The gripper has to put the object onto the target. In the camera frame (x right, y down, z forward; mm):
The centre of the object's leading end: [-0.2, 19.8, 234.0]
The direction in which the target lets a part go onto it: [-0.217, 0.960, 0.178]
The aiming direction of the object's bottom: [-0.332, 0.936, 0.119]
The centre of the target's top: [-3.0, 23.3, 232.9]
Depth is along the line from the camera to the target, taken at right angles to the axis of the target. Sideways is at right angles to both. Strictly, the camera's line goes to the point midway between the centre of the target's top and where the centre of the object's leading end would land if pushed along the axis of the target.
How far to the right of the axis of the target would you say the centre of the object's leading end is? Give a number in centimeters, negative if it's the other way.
0.19

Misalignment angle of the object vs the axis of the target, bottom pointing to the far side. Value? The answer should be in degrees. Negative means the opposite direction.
-3

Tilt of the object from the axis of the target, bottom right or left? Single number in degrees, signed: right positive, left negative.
-7

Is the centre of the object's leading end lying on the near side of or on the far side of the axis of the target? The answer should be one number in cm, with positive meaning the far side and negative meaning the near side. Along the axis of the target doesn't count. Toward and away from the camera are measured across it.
0.19
